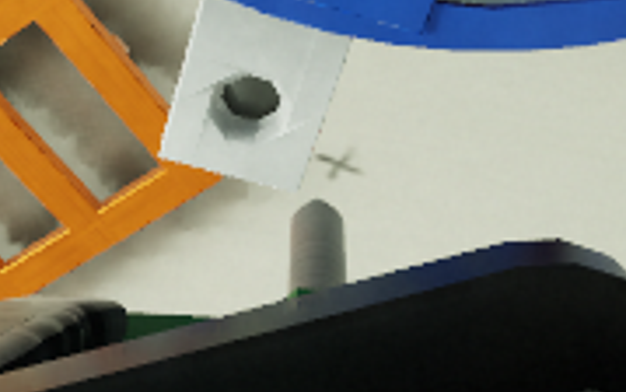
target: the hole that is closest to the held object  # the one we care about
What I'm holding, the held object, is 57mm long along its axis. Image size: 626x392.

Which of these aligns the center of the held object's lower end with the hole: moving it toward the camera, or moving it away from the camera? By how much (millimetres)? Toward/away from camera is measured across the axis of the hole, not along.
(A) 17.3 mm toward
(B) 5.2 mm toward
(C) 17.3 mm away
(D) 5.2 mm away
B

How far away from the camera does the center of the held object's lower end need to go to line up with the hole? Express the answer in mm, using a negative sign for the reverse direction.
-5.2

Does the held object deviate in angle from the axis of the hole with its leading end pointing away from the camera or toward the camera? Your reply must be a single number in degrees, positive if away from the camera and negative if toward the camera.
+4.9

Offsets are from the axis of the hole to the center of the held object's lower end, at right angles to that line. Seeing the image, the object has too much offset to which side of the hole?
The right

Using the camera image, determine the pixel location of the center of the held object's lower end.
(317, 205)

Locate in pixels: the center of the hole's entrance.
(250, 108)

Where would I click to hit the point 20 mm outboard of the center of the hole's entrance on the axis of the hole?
(242, 196)

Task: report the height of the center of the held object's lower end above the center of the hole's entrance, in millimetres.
13.0 mm

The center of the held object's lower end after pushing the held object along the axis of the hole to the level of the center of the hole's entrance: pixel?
(317, 149)

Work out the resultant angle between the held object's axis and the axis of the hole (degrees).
4.9°
